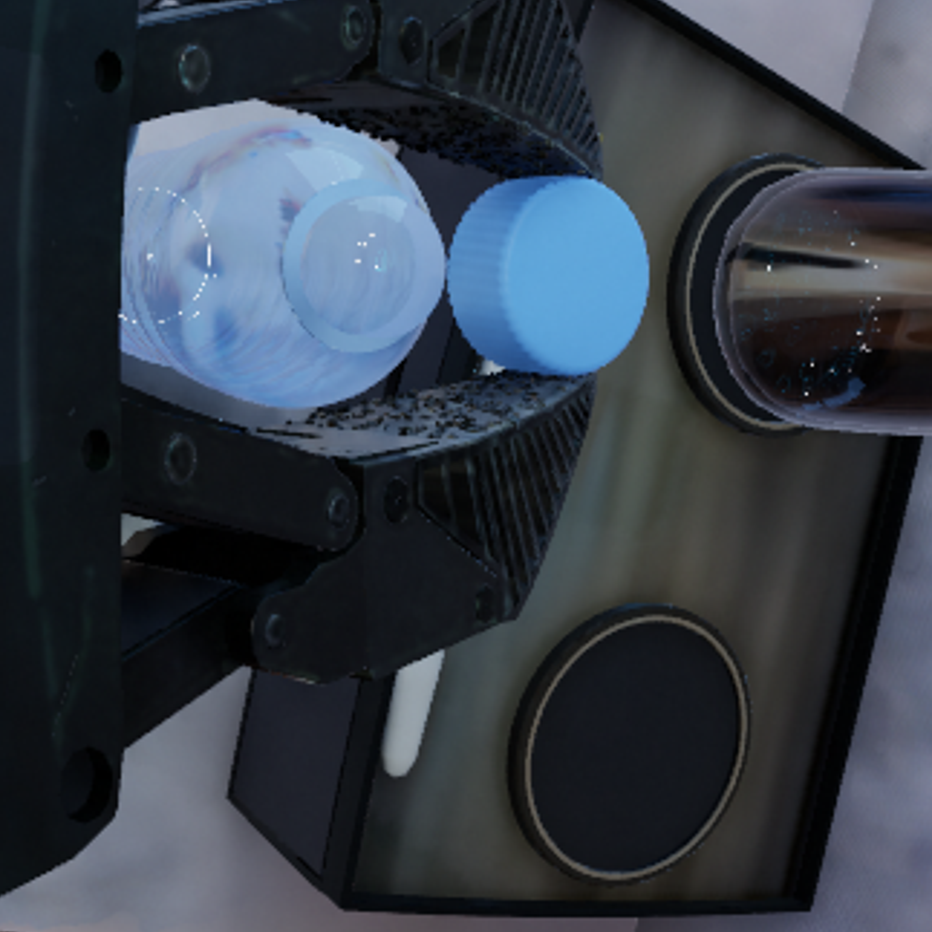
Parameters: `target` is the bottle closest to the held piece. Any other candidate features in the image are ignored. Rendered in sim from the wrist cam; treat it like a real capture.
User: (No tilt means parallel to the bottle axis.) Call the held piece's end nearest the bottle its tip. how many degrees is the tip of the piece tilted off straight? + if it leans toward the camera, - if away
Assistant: +6°
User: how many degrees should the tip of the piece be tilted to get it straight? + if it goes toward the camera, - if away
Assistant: -6°
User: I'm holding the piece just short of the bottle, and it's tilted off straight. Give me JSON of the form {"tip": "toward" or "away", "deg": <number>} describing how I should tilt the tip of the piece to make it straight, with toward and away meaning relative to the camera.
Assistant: {"tip": "away", "deg": 6}
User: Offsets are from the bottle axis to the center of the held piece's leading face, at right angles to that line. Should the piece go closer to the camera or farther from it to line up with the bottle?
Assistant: Closer
